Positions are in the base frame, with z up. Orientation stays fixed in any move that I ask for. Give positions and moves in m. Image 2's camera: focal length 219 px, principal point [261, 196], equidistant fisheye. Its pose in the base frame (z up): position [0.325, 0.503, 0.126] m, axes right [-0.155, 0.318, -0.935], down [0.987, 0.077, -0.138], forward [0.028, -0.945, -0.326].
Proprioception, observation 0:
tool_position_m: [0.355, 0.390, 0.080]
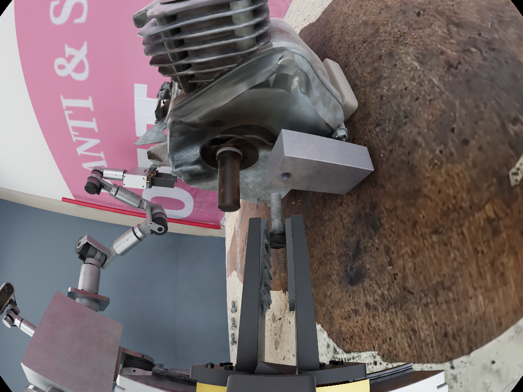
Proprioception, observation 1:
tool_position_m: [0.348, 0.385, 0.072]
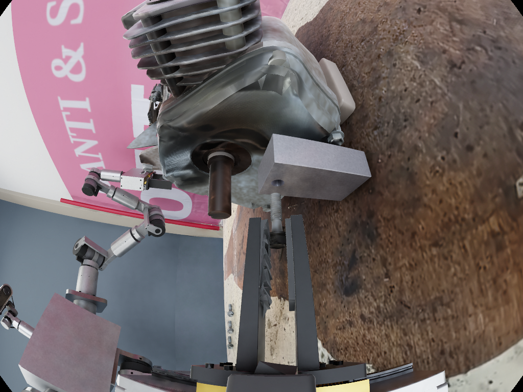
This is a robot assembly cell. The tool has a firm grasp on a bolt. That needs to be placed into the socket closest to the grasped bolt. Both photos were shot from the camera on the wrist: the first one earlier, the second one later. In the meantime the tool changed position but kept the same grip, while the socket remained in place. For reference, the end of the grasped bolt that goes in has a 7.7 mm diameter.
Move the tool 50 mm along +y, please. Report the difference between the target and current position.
[0.000, 0.050, 0.000]
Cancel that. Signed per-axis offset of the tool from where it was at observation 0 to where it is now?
[-0.007, -0.005, -0.008]
